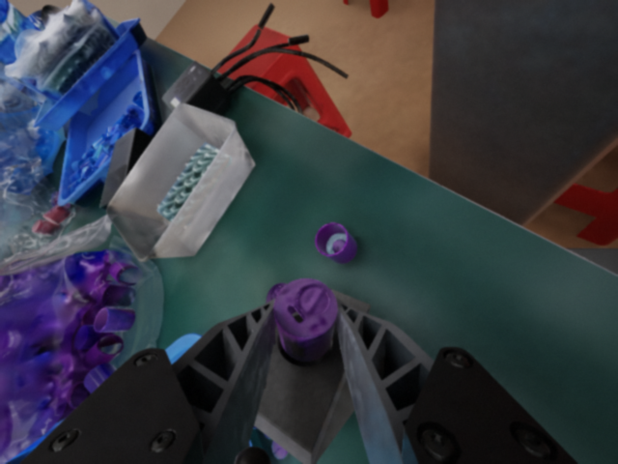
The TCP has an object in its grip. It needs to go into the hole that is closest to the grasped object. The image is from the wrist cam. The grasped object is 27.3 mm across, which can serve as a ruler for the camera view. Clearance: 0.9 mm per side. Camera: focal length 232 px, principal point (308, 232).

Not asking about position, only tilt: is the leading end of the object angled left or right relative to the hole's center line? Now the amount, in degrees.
0°
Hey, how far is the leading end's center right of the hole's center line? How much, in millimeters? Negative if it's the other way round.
0.7
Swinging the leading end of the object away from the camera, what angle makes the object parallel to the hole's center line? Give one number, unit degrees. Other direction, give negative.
-11
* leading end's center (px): (306, 332)
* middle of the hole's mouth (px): (305, 337)
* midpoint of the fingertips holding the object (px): (306, 312)
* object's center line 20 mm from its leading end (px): (305, 315)
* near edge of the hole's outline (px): (305, 366)
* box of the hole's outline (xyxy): [277, 314, 332, 366]
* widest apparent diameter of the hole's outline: 55 px
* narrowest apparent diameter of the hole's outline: 52 px
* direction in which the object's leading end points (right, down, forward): [0.00, 0.70, 0.72]
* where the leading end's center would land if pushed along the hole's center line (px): (306, 337)
